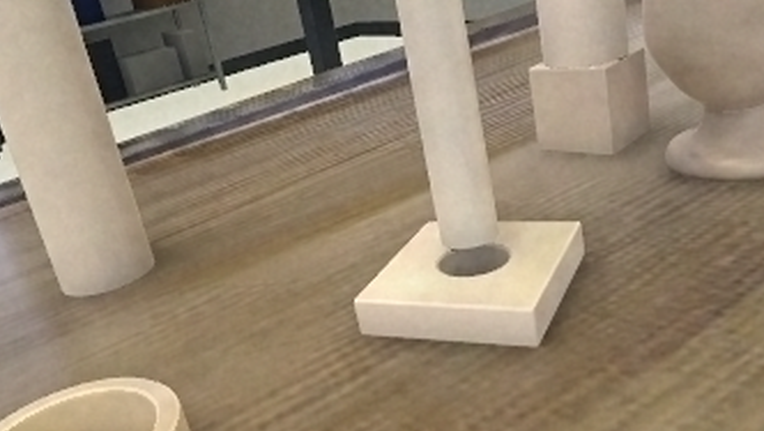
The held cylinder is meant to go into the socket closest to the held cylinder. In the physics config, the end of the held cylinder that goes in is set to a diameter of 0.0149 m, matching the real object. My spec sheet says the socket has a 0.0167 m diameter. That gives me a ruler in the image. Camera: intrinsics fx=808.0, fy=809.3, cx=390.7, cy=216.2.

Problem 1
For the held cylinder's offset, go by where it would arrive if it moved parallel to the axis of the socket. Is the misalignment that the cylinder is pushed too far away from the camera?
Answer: Yes
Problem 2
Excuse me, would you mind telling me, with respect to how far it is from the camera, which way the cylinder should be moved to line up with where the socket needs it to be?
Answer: Nearer the camera
